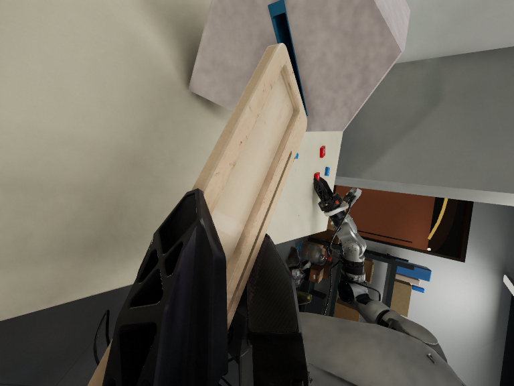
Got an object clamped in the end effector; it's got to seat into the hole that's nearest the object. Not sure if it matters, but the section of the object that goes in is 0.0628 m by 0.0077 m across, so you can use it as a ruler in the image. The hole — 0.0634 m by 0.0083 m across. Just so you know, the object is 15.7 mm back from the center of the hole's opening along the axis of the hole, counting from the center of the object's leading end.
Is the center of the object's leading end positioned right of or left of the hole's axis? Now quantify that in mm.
Right, 6.2 mm
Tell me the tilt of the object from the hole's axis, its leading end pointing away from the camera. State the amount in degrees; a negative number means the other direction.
-7.5
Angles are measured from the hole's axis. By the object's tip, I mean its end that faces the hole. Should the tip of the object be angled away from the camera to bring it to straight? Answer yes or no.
yes
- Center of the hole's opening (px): [291, 71]
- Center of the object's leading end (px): [293, 88]
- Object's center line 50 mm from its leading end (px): [264, 152]
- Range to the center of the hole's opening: 16.0 cm
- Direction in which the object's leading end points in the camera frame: [0.38, -0.88, 0.27]
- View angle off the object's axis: 45.1°
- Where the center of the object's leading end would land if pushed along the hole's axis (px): [300, 74]
